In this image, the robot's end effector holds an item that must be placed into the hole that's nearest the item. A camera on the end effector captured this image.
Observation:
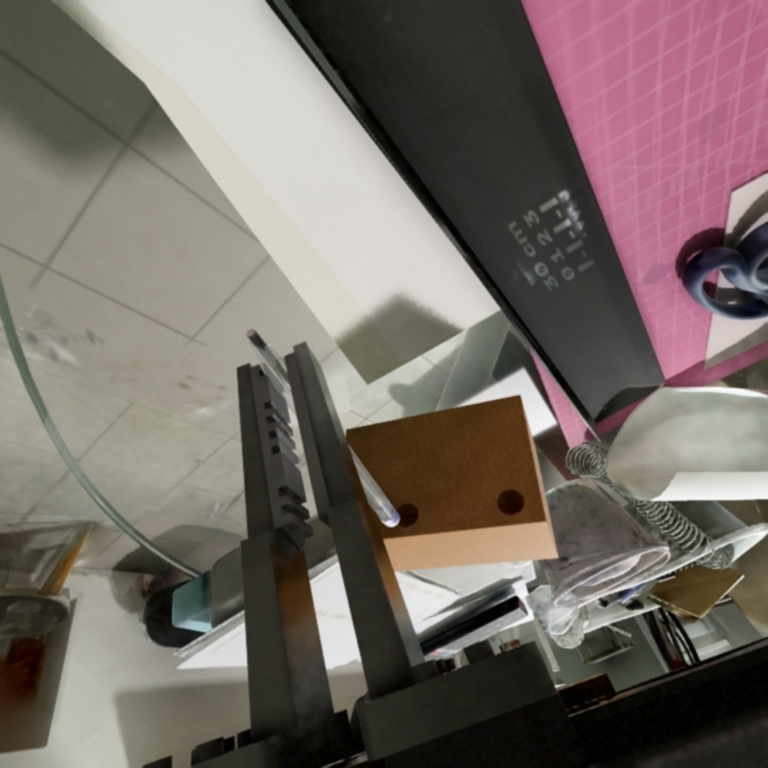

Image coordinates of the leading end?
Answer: [391, 518]
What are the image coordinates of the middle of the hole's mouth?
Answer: [406, 515]
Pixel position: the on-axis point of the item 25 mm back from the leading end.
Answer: [377, 500]
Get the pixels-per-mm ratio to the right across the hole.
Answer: 1.9
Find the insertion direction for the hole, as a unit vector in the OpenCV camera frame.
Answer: [0.38, 0.54, 0.75]
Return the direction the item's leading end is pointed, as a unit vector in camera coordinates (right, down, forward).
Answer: [0.26, 0.55, 0.79]
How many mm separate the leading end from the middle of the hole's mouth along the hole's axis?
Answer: 12 mm
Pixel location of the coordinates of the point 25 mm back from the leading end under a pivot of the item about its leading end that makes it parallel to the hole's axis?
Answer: [370, 500]
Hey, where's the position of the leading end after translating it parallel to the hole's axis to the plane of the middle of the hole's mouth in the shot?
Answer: [400, 526]
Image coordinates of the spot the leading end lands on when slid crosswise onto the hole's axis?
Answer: [397, 507]
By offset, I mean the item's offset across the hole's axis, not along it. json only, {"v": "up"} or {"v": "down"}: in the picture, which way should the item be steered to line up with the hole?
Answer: {"v": "up"}
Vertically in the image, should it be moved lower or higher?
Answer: Higher
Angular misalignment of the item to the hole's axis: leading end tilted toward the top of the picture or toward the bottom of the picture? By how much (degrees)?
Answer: Up, 1°
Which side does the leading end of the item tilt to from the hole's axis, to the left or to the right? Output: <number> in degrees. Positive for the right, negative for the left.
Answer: -8
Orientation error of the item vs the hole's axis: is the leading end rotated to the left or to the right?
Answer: Left
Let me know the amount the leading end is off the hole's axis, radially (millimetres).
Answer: 6 mm
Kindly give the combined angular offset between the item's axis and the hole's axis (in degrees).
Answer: 8°
